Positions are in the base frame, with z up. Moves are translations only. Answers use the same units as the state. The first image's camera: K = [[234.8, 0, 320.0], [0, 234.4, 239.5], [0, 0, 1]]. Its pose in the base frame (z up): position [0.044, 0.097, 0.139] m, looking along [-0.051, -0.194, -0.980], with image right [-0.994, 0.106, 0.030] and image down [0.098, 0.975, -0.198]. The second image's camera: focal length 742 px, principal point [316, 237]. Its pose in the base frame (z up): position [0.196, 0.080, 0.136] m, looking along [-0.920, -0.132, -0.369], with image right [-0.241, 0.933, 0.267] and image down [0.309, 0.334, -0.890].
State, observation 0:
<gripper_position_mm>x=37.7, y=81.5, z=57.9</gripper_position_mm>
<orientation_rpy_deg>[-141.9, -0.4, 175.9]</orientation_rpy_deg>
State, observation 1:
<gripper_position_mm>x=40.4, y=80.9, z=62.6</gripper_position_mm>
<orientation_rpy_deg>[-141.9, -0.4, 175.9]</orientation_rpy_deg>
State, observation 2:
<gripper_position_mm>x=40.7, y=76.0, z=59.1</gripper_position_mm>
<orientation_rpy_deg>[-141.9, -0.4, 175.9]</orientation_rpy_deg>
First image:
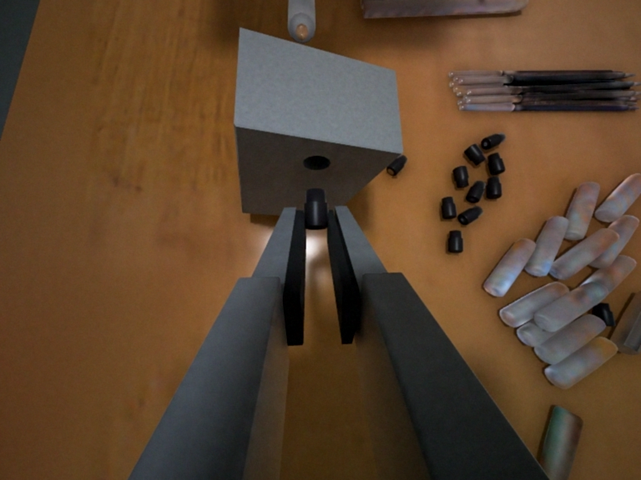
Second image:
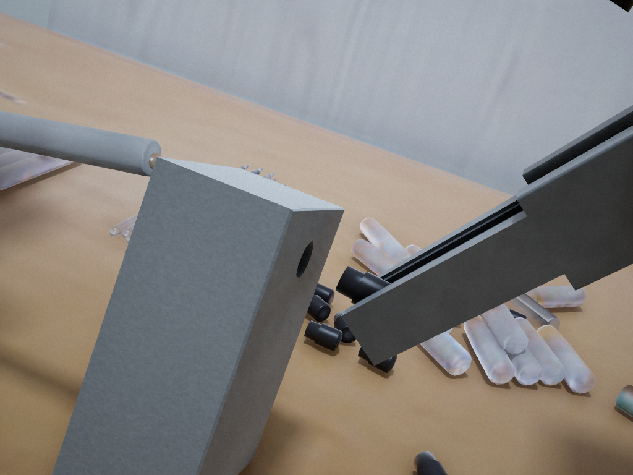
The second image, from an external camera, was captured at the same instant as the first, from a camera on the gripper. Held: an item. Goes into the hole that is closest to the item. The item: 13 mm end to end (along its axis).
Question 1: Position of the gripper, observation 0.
x=37.7, y=81.5, z=57.9
